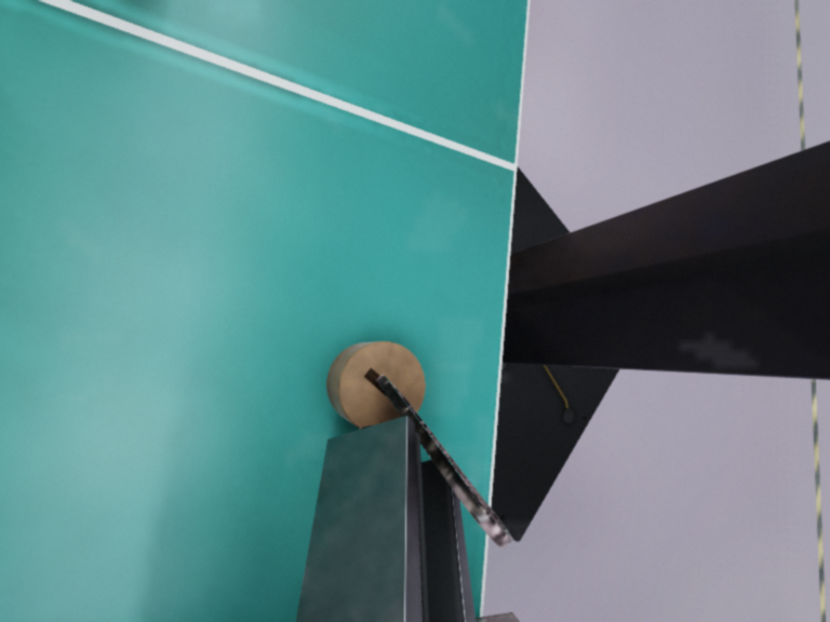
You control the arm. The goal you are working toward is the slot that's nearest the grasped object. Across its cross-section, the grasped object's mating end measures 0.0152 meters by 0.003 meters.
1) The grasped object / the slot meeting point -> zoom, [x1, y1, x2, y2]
[270, 240, 530, 500]
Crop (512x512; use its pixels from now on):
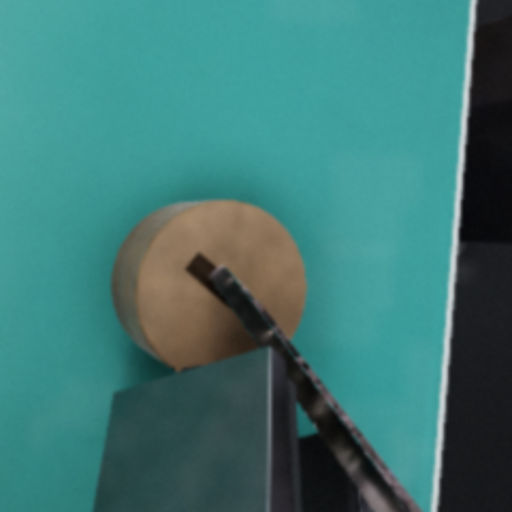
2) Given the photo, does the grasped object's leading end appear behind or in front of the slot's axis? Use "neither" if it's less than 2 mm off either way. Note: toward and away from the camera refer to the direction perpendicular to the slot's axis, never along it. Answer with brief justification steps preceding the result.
Leading end at (238, 293), slot at (225, 290)
Gap along the axis ≈ 7.6 mm
Pushed straight in, it lands at (223, 289)
Its miss has a component of 2.9 px toward the viewer
Scale that way ≈ 5.53 px/mm
Offset = 2.9 / 5.53 = 0.5 mm
Answer: neither
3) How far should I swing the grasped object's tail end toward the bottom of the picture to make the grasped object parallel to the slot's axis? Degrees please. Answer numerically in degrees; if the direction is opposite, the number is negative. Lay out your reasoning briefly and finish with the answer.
Leading end at (238, 293)
30 mm back along its center line: (336, 425)
If it were straight, that would be at (320, 315)
The difference has a component of 105.6 px toward the bottom of the picture
At about 7.98 px/mm, that's 105.6 / 7.98 = 13.2 mm
Its tail end leans asin(13.2 / 30) = 26° that way, so its leading end points toward the top of the picture
Answer: -26
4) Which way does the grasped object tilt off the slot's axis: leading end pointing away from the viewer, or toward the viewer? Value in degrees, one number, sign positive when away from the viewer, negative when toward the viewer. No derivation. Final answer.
-18
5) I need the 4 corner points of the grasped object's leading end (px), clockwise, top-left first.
(208, 276), (223, 263), (266, 309), (252, 321)
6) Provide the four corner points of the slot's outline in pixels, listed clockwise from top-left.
(199, 251), (265, 310), (252, 328), (184, 269)
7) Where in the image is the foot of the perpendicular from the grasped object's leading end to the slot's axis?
(241, 294)
